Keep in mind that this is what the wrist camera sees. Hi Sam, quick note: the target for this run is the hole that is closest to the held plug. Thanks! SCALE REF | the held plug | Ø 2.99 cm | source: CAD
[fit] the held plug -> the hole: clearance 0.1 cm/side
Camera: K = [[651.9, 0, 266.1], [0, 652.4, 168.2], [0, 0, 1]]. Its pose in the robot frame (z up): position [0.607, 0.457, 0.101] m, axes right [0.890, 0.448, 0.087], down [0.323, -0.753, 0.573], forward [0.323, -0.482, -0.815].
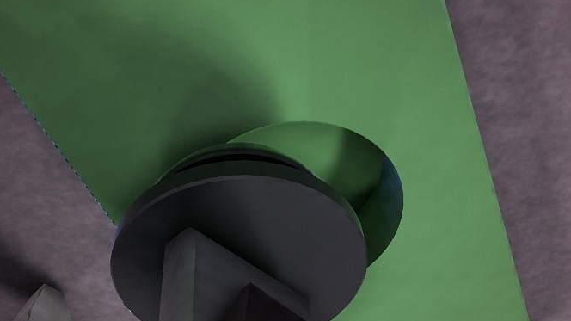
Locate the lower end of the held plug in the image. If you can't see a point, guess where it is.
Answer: (237, 205)
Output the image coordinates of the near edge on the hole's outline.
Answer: (282, 122)
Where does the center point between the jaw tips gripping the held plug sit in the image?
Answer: (246, 314)
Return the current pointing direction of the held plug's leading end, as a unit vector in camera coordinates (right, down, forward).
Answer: [-0.06, -0.64, 0.77]
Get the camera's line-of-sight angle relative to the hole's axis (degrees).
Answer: 40°
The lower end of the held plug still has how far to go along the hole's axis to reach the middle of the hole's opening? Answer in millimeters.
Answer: 4.3 mm
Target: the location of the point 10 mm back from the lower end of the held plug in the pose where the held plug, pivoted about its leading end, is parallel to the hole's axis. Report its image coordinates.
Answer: (242, 257)
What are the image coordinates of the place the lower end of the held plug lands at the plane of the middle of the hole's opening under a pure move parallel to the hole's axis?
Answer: (236, 185)
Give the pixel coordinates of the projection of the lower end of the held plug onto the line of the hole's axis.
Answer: (296, 237)
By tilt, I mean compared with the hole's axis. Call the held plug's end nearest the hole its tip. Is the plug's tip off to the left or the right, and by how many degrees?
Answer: The right, 2°
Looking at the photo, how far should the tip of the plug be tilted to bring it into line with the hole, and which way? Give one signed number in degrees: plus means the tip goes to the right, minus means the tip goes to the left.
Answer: -2°
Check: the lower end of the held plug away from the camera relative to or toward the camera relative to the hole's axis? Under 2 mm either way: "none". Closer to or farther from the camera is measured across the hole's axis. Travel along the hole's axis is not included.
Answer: Toward
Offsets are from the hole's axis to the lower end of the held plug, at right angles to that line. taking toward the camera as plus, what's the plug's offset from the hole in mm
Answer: +7.0 mm
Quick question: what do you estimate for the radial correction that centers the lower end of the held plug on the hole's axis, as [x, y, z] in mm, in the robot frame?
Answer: [9.9, -1.9, 0.0]
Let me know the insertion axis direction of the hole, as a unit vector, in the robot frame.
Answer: [0.00, 0.00, -1.00]
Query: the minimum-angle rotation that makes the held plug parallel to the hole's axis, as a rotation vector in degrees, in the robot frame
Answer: [-5, -1, 0]
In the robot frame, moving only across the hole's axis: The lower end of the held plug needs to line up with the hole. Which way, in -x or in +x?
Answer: +x
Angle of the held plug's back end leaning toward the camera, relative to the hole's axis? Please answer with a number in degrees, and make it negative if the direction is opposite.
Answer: -4
